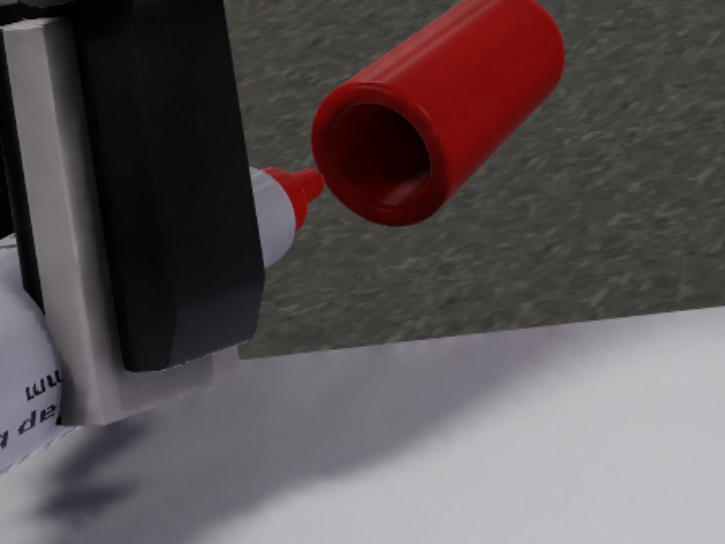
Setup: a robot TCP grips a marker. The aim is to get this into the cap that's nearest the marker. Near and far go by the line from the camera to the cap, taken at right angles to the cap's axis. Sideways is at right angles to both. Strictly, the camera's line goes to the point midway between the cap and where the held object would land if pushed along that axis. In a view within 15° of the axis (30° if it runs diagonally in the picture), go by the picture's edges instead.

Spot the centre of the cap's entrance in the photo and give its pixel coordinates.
(377, 157)
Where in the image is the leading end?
(323, 175)
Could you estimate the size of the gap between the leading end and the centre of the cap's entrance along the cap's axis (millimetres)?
10.0
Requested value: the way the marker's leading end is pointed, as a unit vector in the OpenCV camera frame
[0.61, -0.33, 0.72]
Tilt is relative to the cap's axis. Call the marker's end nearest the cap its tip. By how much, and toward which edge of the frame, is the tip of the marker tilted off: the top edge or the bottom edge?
7° toward the bottom edge
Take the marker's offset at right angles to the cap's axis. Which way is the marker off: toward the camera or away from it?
Toward the camera, 1.6 mm.
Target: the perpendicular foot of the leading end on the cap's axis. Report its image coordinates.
(327, 200)
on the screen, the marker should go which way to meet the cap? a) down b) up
a
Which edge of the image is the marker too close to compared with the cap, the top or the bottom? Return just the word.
top
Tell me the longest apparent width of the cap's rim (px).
115
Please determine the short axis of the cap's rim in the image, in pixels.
89
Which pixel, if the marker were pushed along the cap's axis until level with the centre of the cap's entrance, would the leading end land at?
(372, 133)
